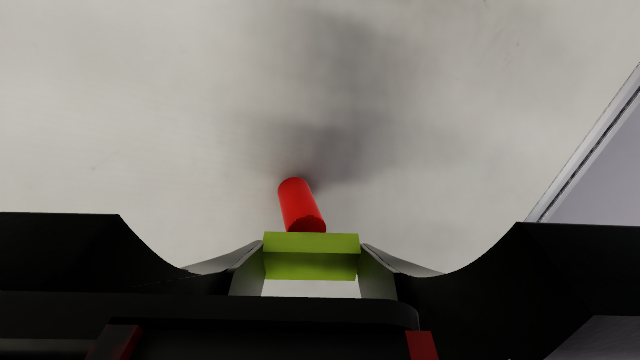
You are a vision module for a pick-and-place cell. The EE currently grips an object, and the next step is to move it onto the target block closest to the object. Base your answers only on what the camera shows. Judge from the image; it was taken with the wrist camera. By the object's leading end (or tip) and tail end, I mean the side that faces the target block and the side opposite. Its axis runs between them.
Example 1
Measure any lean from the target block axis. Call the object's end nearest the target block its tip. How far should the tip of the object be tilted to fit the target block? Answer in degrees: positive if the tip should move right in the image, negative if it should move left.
-16°
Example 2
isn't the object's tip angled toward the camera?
yes
